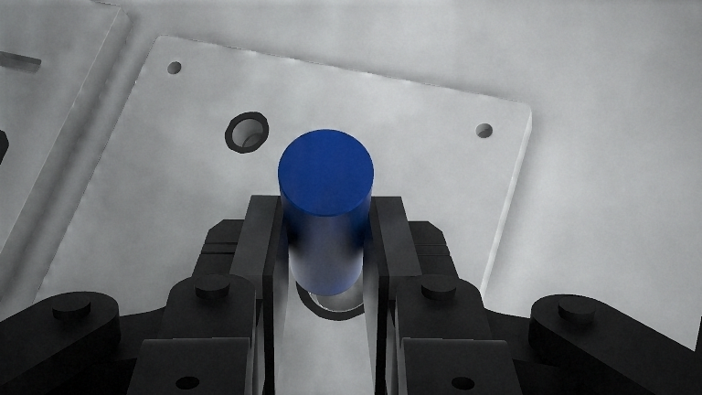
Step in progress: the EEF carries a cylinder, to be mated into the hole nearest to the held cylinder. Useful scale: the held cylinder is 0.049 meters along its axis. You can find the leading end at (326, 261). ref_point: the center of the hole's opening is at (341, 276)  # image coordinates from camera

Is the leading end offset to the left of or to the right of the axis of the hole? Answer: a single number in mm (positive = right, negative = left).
1
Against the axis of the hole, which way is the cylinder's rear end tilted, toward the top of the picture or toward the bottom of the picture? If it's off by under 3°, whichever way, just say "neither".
neither
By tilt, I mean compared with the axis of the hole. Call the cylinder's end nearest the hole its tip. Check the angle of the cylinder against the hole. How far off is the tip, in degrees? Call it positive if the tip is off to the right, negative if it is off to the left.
-13°
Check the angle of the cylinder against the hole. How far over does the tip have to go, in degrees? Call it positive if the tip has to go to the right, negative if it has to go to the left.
+13°
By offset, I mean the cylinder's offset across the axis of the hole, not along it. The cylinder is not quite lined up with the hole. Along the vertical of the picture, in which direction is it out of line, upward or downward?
Downward
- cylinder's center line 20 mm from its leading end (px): (326, 230)
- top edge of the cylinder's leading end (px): (326, 227)
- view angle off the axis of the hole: 22°
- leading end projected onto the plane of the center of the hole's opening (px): (343, 284)
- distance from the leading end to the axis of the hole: 2 mm
